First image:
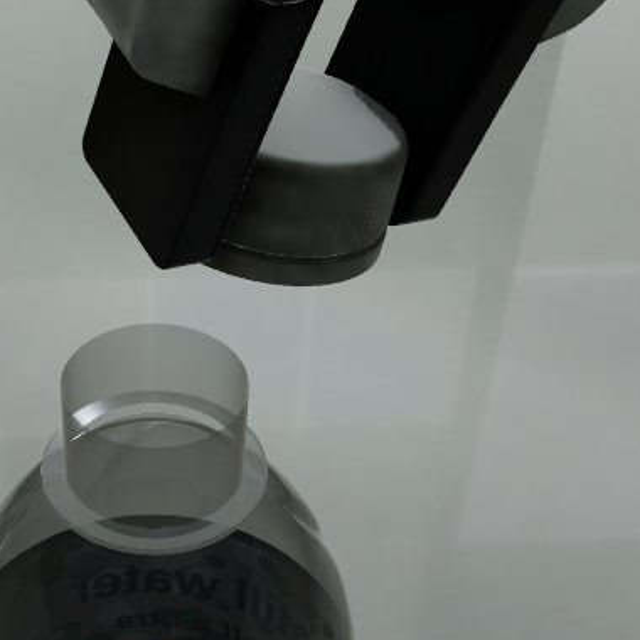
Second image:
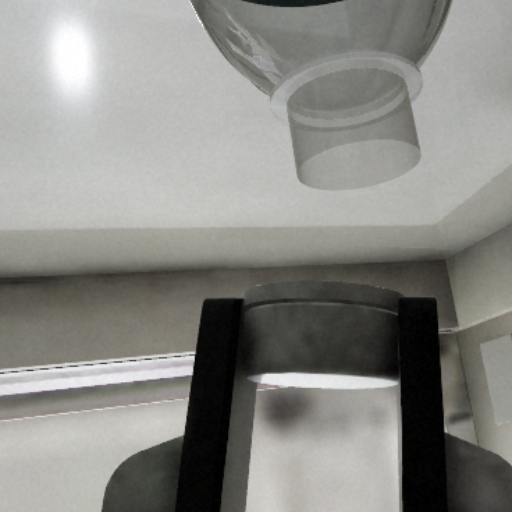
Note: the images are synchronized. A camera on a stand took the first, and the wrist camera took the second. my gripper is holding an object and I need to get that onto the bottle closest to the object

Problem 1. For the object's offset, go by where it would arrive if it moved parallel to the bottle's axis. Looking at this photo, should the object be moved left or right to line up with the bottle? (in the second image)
It should be moved right.
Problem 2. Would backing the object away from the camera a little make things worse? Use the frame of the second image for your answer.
No
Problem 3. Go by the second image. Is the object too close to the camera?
Yes.
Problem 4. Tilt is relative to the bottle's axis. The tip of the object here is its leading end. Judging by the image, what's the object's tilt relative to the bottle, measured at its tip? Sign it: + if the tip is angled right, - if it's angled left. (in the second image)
11°
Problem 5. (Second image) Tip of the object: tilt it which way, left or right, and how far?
11° to the left
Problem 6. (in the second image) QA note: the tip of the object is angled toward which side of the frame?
Right
